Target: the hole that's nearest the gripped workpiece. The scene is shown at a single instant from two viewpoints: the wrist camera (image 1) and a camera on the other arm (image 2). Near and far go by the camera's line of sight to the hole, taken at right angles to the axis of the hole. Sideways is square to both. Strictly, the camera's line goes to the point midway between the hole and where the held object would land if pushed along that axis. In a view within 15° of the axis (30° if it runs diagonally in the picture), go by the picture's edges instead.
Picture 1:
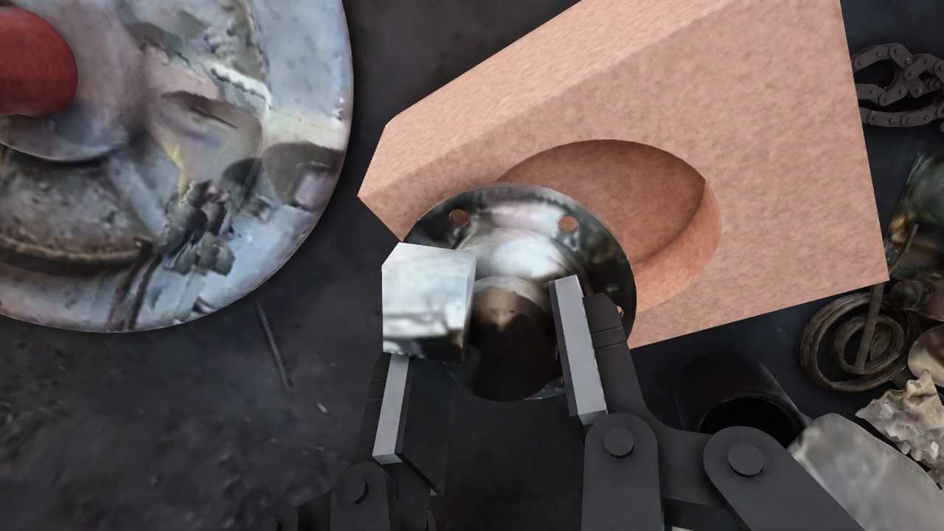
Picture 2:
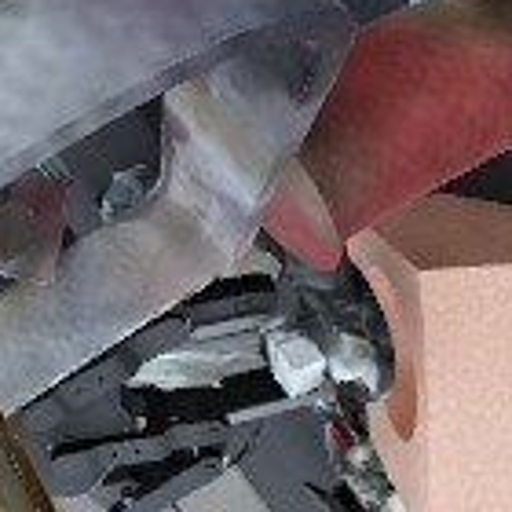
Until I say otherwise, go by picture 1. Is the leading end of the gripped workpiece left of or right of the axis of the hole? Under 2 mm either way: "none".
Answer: left
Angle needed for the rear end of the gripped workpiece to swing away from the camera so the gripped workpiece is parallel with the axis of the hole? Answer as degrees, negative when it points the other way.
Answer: 19
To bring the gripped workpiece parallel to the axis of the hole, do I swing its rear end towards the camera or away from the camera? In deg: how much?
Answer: 19 degrees away
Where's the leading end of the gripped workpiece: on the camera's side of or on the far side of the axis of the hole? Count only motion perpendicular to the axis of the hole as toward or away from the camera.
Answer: far side
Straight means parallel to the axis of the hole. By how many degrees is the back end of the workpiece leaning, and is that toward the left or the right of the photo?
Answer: 2°, toward the left.
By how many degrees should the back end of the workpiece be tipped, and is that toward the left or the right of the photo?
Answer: 2°, toward the right.
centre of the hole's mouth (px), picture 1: (590, 244)
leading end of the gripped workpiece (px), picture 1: (510, 296)
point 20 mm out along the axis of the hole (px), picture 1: (595, 293)
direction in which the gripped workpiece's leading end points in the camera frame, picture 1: [0.17, -0.45, 0.88]
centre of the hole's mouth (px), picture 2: (389, 354)
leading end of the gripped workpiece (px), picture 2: (343, 316)
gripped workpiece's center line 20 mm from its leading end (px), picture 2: (298, 334)
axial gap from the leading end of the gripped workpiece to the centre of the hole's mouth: 18.7 mm
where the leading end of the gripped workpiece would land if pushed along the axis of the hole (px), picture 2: (390, 310)
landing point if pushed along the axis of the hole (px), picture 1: (513, 252)
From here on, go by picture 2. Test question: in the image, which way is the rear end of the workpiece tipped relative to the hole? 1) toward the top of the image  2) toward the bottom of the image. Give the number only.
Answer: 2
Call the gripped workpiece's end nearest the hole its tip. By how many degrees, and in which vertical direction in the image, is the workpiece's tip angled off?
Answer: 13° up
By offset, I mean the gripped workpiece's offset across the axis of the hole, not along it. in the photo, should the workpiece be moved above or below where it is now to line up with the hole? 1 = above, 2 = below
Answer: 2
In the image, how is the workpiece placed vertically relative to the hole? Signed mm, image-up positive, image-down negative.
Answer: +17.4 mm
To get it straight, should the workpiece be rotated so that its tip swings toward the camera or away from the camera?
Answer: Toward the camera
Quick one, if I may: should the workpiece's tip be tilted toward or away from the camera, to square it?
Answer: Toward
